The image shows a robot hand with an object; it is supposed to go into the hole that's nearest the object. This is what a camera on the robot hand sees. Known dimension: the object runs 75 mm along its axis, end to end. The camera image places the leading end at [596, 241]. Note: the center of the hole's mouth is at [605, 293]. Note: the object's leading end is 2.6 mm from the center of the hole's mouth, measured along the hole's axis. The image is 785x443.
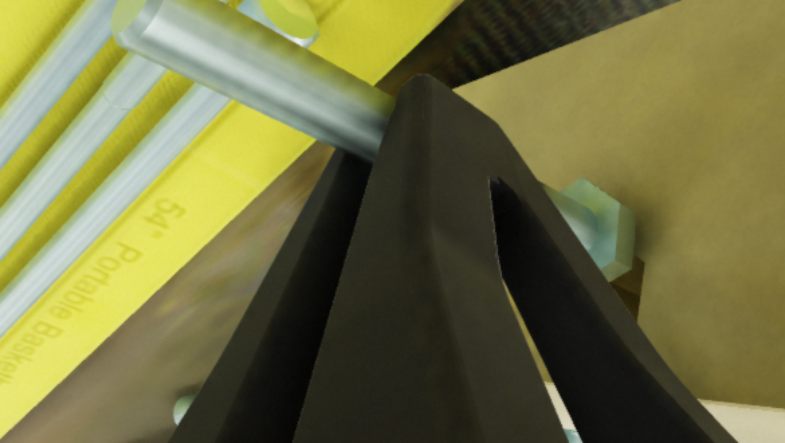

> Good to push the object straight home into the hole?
No. Swing the object's tail end 17 deg away from the viewer, pivoting on its leading end. Shift the object 5.9 mm toward the bottom of the picture and 2.5 mm toward the viewer. Then push it straight in.
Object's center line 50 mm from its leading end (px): [342, 110]
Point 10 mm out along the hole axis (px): [550, 268]
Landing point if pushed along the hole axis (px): [610, 247]
